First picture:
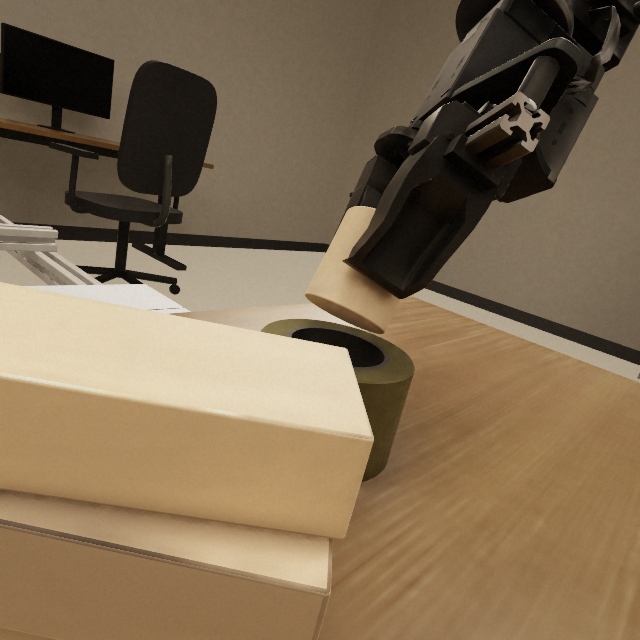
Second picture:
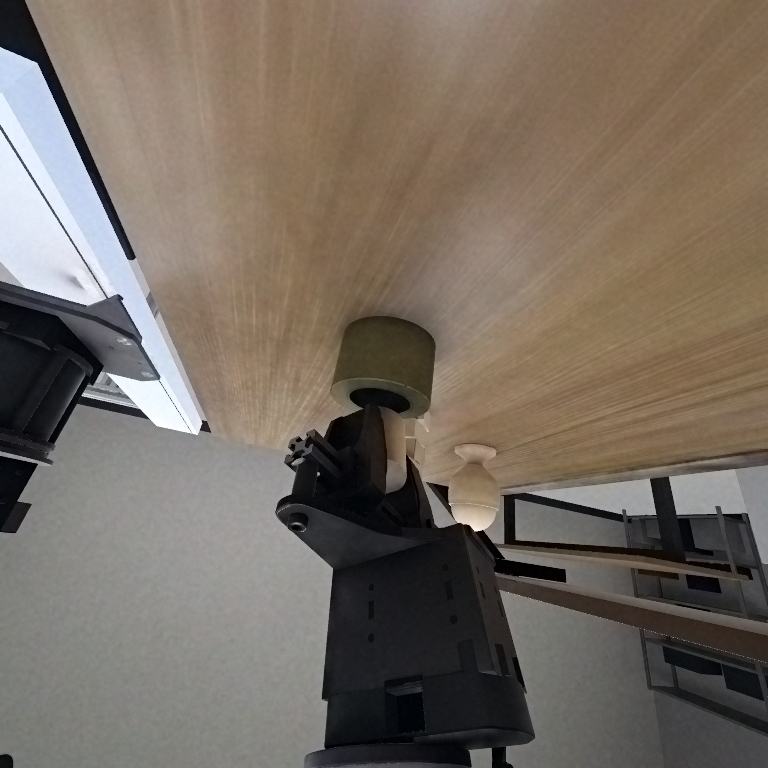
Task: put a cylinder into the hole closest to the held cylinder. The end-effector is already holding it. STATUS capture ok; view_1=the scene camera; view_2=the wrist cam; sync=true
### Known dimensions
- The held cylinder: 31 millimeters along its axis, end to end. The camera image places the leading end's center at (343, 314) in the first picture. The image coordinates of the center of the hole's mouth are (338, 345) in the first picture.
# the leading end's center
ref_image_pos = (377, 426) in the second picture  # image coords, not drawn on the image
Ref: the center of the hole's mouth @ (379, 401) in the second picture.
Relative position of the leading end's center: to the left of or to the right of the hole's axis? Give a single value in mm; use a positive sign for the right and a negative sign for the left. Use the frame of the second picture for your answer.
0.9
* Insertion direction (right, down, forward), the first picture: [-0.21, 0.93, 0.28]
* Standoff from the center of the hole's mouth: 12.0 mm
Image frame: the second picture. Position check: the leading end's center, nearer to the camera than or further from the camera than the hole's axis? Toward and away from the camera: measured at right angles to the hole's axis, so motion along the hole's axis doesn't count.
Further
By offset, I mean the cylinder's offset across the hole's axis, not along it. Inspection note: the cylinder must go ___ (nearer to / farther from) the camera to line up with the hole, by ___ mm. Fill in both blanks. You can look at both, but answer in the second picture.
Nearer to, 4.0 mm
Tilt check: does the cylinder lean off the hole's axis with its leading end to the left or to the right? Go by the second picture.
Left
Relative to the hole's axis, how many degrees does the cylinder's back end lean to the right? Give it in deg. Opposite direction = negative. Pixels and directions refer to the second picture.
4.1
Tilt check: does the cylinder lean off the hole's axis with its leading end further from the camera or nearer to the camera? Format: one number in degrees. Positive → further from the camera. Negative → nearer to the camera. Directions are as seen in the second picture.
25.7
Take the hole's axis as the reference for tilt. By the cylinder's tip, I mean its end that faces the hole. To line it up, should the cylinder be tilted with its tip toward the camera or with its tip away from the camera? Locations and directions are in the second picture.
Tilt it 25.7° with its tip toward the camera.
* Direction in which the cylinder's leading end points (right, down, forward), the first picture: [-0.44, 0.89, -0.10]
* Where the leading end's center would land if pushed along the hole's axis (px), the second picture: (381, 404)
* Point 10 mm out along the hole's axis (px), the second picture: (376, 419)
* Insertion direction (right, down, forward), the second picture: [0.14, -0.90, 0.42]
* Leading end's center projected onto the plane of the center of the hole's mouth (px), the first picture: (335, 349)
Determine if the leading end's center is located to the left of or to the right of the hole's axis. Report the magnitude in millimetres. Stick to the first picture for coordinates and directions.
0.5 mm left
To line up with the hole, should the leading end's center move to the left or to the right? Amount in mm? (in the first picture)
0.5 mm right
